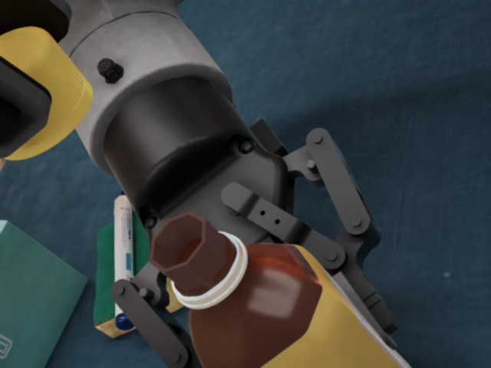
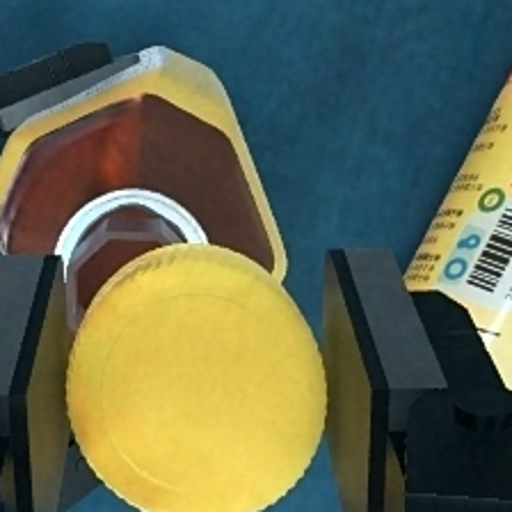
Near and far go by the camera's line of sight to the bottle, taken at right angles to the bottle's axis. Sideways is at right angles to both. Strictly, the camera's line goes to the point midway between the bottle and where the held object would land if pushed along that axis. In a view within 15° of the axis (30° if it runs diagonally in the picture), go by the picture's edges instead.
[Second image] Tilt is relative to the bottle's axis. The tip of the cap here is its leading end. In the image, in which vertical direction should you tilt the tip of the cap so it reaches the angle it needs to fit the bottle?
Up
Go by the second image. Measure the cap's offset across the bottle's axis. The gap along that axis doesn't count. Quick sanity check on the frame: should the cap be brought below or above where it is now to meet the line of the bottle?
Below
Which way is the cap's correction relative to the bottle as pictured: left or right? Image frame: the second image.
Left
